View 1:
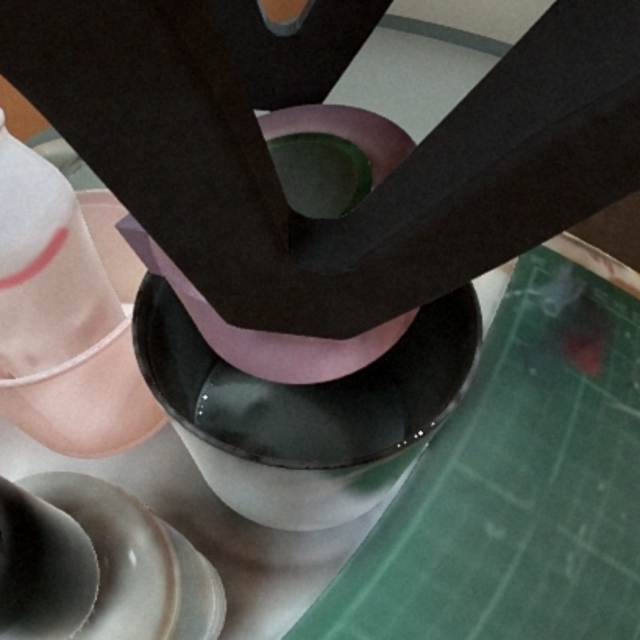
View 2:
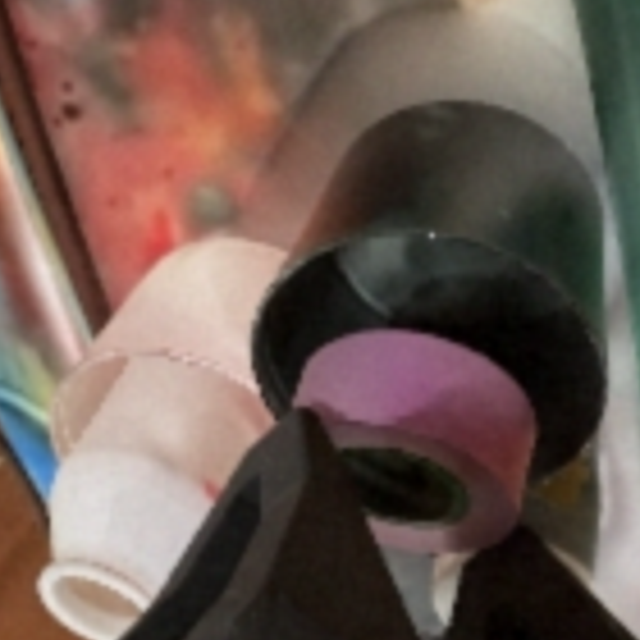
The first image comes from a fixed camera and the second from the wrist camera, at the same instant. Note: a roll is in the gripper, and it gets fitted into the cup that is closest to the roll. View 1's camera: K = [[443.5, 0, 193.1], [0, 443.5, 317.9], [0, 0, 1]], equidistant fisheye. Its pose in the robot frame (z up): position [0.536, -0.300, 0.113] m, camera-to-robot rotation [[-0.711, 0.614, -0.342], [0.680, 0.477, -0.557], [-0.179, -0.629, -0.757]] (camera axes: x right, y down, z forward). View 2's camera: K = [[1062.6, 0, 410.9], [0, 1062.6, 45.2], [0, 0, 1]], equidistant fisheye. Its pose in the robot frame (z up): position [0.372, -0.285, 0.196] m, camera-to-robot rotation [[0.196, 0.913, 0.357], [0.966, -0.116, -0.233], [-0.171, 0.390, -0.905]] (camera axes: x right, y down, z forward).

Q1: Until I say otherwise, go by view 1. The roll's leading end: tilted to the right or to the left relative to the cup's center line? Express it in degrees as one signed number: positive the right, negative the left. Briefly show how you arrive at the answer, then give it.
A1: Leading end at (307, 269)
10 mm back along its center line: (293, 228)
If it were straight, that would be at (307, 222)
The difference has a component of 13.4 px to the left
At about 6.52 px/mm, that's 13.4 / 6.52 = 2.1 mm
Its rear end leans asin(2.1 / 10) = 12° that way, so its leading end points to the right
Final answer: 12

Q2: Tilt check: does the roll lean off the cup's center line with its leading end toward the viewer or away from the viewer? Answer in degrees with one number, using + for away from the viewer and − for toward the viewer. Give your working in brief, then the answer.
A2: Leading end at (307, 269)
10 mm back along its center line: (293, 228)
If it were straight, that would be at (307, 222)
The difference has a component of 4.1 px toward the viewer
At about 4.13 px/mm, that's 4.1 / 4.13 = 1.0 mm
Its rear end leans asin(1.0 / 10) = 6° that way, so its leading end points away from the viewer
Final answer: 6
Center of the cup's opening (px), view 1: (308, 293)
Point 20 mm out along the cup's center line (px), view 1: (308, 202)
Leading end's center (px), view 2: (419, 406)
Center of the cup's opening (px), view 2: (425, 382)
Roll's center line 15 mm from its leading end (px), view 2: (398, 477)
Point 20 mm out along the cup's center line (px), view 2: (405, 460)
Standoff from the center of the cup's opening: 6.1 mm
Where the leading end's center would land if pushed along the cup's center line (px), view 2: (425, 383)
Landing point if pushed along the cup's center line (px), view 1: (306, 293)

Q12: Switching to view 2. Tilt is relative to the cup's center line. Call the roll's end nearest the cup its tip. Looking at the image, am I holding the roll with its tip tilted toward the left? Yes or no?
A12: No

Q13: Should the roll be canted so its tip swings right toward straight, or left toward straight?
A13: Left
